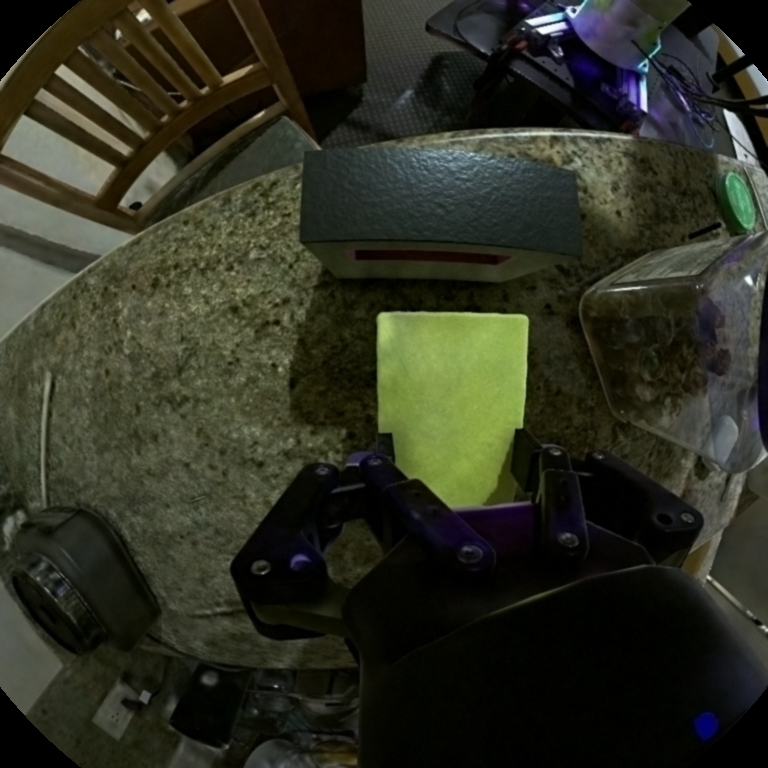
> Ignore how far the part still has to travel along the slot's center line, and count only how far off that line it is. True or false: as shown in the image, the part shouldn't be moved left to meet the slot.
False
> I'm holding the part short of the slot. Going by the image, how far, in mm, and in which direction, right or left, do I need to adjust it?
9.4 mm, left
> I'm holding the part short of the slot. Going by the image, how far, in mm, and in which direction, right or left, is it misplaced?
9.4 mm, right
